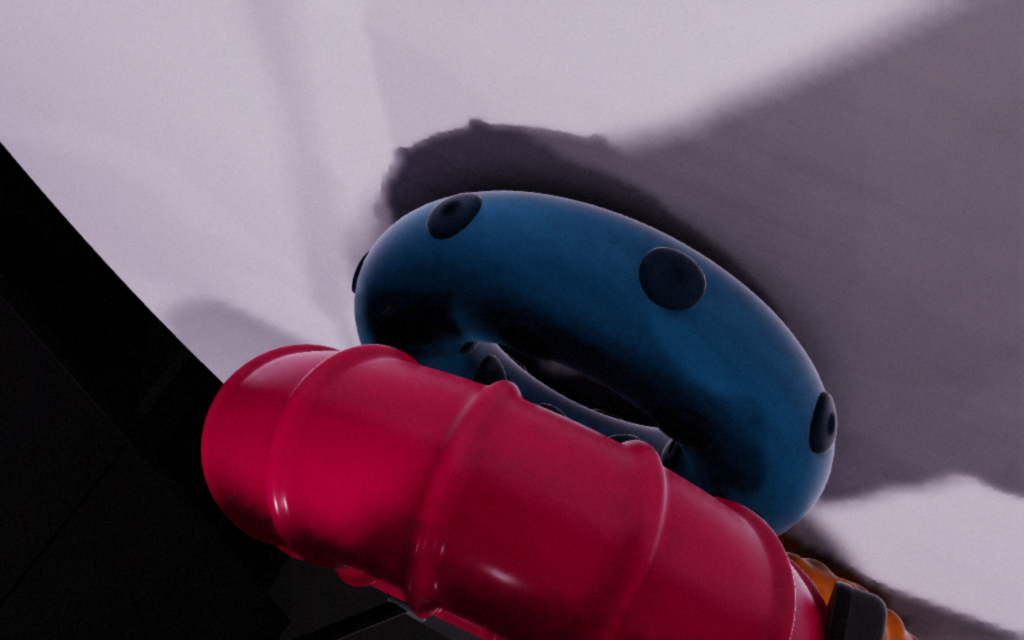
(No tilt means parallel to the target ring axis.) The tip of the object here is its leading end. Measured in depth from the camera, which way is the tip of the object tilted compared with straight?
Toward the camera

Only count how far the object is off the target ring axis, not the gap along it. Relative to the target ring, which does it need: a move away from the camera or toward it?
away

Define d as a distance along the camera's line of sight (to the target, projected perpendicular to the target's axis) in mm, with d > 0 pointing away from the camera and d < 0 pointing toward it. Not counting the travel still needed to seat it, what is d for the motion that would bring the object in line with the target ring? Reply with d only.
20.4

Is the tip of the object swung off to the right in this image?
No.

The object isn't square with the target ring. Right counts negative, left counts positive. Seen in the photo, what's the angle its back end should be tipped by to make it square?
3°

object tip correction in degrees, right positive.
3
